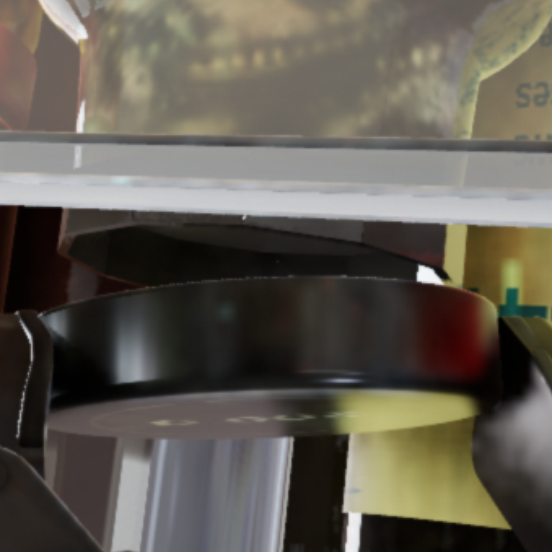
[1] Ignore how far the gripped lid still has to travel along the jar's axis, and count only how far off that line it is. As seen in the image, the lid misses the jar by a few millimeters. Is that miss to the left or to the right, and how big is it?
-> To the right, 0.7 mm

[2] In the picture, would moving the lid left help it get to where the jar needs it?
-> Yes

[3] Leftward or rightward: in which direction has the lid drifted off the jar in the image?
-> Rightward

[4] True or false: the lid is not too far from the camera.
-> True

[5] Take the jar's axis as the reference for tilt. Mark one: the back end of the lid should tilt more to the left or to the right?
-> left

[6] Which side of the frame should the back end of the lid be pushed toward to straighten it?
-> Left

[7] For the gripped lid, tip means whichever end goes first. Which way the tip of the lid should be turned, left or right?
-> It should be turned to the right.
